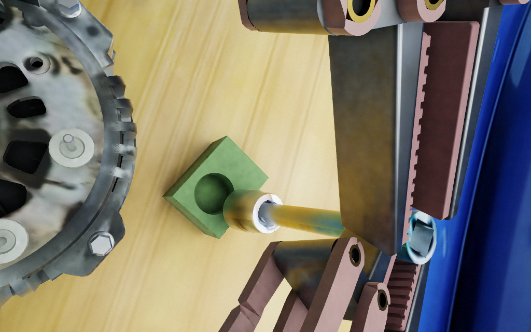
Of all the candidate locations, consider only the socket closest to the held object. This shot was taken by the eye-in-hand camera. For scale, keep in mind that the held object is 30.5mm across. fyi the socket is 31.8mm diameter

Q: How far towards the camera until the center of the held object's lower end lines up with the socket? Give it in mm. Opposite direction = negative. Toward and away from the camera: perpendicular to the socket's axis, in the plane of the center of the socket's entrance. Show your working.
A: Leading end at (240, 209), socket at (214, 193)
Gap along the axis ≈ 12.1 mm
Pushed straight in, it lands at (234, 208)
Its miss has a component of 20.3 px further from the camera
Scale that way ≈ 1.23 px/mm
Offset = 20.3 / 1.23 = 16.5 mm
So: 16.5
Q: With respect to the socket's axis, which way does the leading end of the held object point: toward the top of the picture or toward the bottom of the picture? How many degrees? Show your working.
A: Leading end at (240, 209)
50 mm back along its center line: (282, 215)
If it were straight, that would be at (271, 211)
The difference has a component of 3.4 px toward the bottom of the picture
At about 1.62 px/mm, that's 3.4 / 1.62 = 2.1 mm
Its back end leans asin(2.1 / 50) = 2° that way, so its leading end points toward the top of the picture
So: 2 deg up
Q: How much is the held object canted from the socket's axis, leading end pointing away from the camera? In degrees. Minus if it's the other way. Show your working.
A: If it were straight, the held object would be seen about 22° from end-on
It's seen about 32° from end-on
Its back end leans 32 - 22 = 10° further from the camera, so its leading end points nearer to the camera
So: -10
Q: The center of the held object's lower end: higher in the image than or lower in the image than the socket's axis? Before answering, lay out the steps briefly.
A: Leading end at (240, 209), socket at (214, 193)
Gap along the axis ≈ 12.1 mm
Pushed straight in, it lands at (234, 208)
Its miss has a component of 14.7 px toward the bottom of the picture
Scale that way ≈ 1.31 px/mm
Offset = 14.7 / 1.31 = 11.2 mm
So: Lower
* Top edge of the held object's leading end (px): (241, 188)
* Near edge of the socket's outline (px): (194, 192)
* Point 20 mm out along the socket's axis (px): (223, 193)
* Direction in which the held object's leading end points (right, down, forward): [-0.59, 0.03, 0.81]
